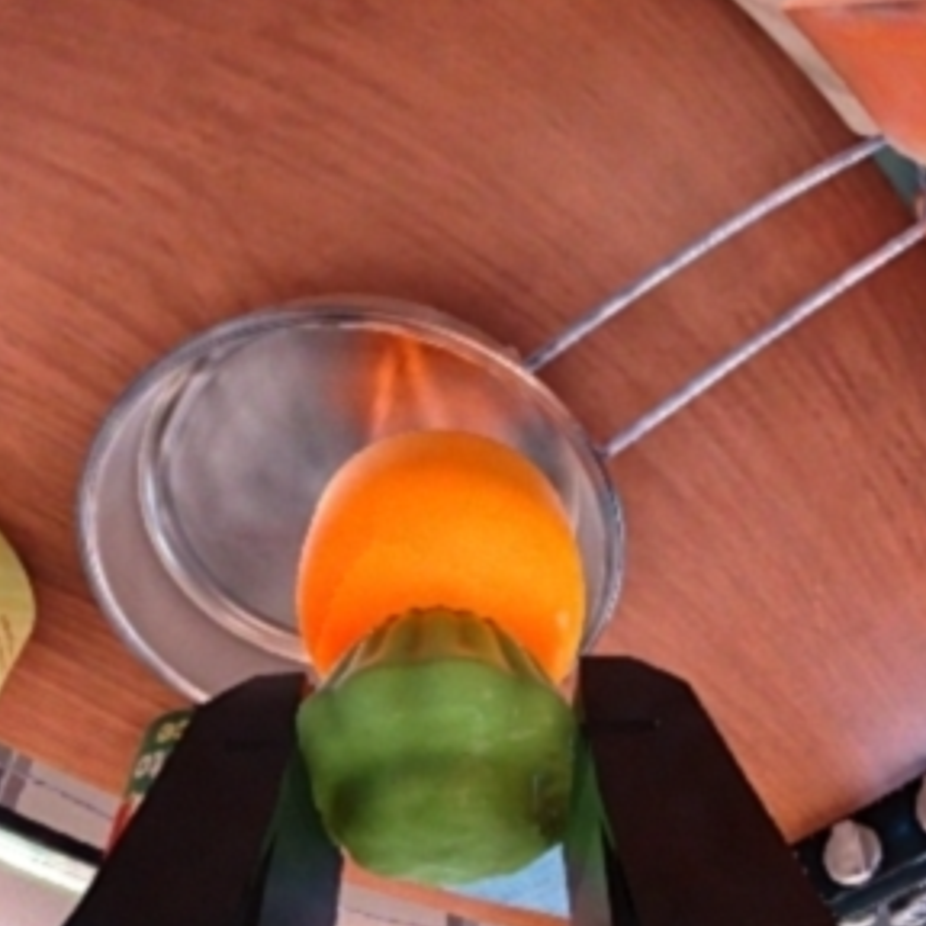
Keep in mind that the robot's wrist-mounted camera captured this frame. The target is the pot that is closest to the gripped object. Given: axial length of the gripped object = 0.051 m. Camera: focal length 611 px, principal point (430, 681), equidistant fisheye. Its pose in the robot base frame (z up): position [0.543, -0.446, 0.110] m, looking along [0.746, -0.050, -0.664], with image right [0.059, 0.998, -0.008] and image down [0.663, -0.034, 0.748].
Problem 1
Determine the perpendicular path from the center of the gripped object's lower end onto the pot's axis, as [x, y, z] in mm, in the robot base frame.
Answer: [12.9, -18.4, 0.0]
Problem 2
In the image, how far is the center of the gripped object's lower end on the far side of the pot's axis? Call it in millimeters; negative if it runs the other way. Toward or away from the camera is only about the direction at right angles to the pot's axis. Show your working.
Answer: Leading end at (442, 542), pot at (339, 589)
Gap along the axis ≈ 5.8 mm
Pushed straight in, it lands at (441, 521)
Its miss has a component of 77.7 px nearer to the camera
Scale that way ≈ 4.82 px/mm
Offset = 77.7 / 4.82 = 16.1 mm
So: -16.1
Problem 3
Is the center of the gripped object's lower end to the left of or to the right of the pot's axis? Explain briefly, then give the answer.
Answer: Leading end at (442, 542), pot at (339, 589)
Gap along the axis ≈ 5.8 mm
Pushed straight in, it lands at (441, 521)
Its miss has a component of 95.0 px to the right
Scale that way ≈ 6.05 px/mm
Offset = 95.0 / 6.05 = 15.7 mm
So: right
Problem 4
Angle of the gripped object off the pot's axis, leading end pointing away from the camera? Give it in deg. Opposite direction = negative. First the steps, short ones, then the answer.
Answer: Leading end at (442, 542)
50 mm back along its center line: (436, 845)
If it were straight, that would be at (444, 853)
The difference has a component of 7.9 px nearer to the camera
At about 4.76 px/mm, that's 7.9 / 4.76 = 1.7 mm
Its back end leans asin(1.7 / 50) = 2° that way, so its leading end points further from the camera
So: +2
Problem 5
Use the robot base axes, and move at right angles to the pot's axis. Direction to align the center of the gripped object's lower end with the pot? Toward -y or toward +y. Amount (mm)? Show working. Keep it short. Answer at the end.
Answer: Move to the right ≈ -15.7 mm, along [0.18, 0.98, 0.00]
Move further from the camera ≈ 16.1 mm, along [0.98, -0.18, 0.00]
y: -15.7 × 0.98 + 16.1 × -0.18 = -18.3 mm
So: 18.3 mm -y
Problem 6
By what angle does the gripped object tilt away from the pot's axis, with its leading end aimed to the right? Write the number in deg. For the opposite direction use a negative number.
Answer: +1
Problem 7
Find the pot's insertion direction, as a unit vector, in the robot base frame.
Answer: [0.00, 0.00, -1.00]
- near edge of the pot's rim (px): (354, 321)
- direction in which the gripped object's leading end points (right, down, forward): [0.02, -0.72, 0.69]
